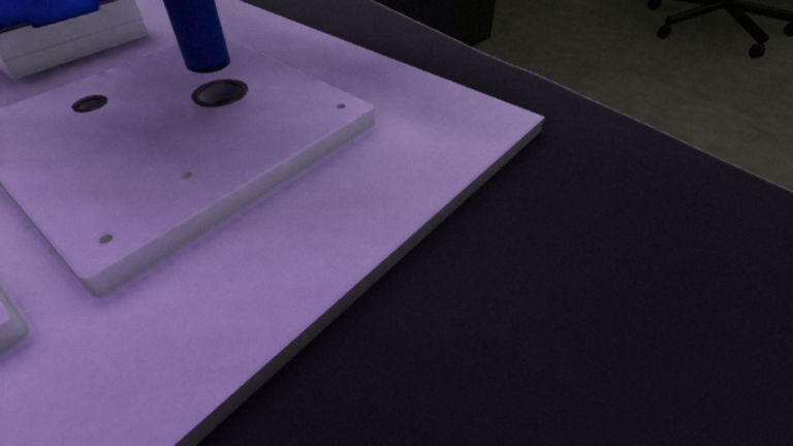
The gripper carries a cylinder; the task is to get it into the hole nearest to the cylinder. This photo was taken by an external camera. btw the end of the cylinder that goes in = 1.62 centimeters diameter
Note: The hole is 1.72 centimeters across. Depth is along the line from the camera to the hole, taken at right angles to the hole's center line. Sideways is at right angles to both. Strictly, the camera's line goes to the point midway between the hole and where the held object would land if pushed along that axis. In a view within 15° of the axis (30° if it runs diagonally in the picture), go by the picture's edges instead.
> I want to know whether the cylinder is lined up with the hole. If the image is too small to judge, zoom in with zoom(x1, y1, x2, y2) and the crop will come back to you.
zoom(110, 0, 280, 170)
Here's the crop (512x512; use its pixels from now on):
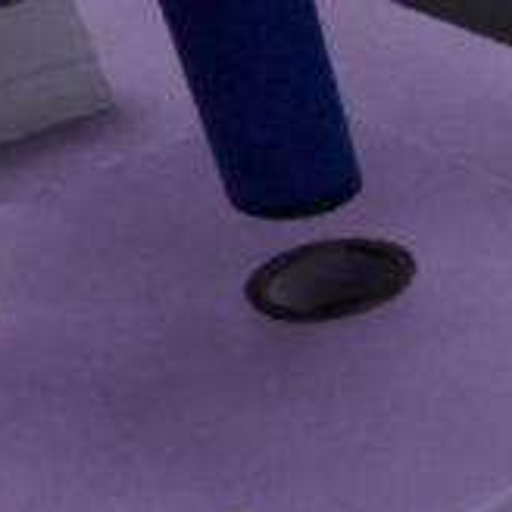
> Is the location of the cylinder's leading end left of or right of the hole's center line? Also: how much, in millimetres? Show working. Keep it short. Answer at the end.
Lower end at (296, 191), hole at (331, 277)
Gap along the axis ≈ 12.7 mm
Pushed straight in, it lands at (326, 283)
Its miss has a component of 6.6 px left
Scale that way ≈ 7.91 px/mm
Offset = 6.6 / 7.91 = 0.8 mm
So: 0.8 mm left
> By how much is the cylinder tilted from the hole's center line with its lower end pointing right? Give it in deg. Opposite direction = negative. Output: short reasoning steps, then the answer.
Lower end at (296, 191)
20 mm back along its center line: (245, 25)
If it were straight, that would be at (242, 25)
The difference has a component of 3.0 px right
At about 9.22 px/mm, that's 3.0 / 9.22 = 0.3 mm
Its tail end leans asin(0.3 / 20) = 1° that way, so its lower end points left
So: -1
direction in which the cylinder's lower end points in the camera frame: [-0.01, 0.70, 0.71]
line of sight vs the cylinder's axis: 66°
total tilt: 1°
